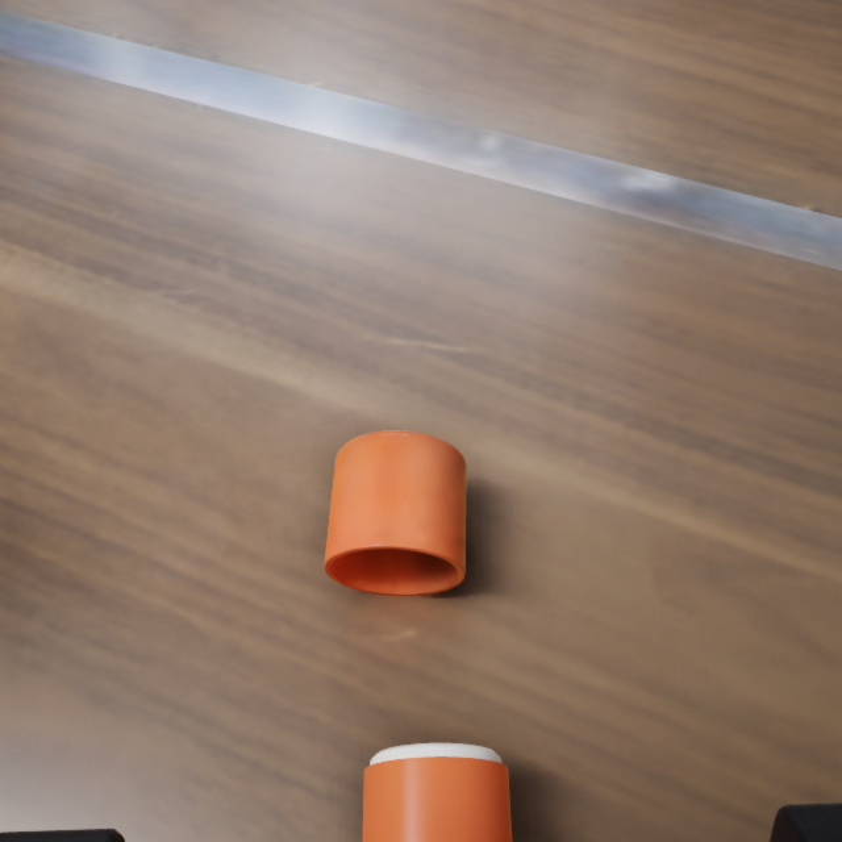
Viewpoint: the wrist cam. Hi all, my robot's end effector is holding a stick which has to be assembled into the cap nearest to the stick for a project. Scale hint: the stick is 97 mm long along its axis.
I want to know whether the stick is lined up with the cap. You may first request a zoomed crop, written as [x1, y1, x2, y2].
[180, 342, 680, 842]
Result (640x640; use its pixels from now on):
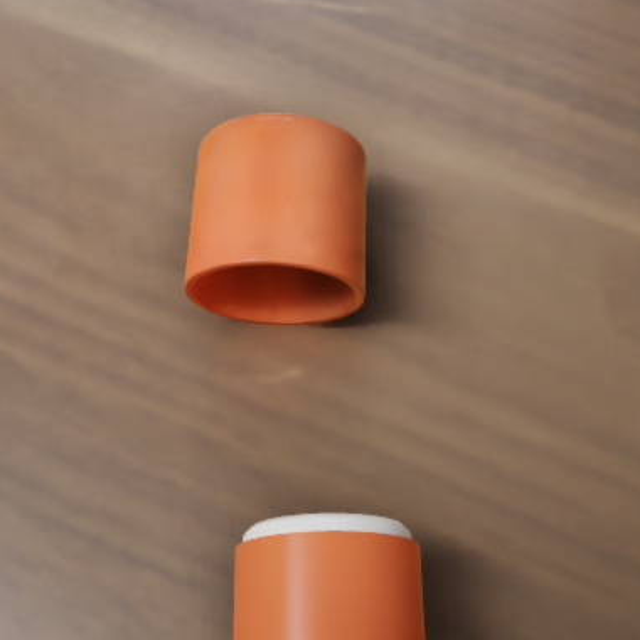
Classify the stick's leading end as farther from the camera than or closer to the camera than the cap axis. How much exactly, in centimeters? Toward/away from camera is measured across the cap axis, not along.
Closer, 0.11 cm
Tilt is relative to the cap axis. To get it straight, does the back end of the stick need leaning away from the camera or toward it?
Away from the camera
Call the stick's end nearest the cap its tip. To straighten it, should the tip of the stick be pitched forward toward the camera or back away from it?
The tip should be pitched forward toward the camera.
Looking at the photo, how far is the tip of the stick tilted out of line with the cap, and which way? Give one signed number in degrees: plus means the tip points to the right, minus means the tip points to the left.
-3°
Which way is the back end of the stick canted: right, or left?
It's canted right.
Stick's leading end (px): (327, 529)
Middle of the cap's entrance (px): (274, 295)
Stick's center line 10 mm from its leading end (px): (328, 609)
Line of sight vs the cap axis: 70°
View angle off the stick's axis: 79°
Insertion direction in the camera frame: [0.04, -0.86, 0.50]
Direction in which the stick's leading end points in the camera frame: [-0.01, -0.85, 0.52]
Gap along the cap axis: 3.32 cm
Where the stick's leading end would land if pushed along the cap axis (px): (334, 296)
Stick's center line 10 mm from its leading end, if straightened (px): (324, 609)
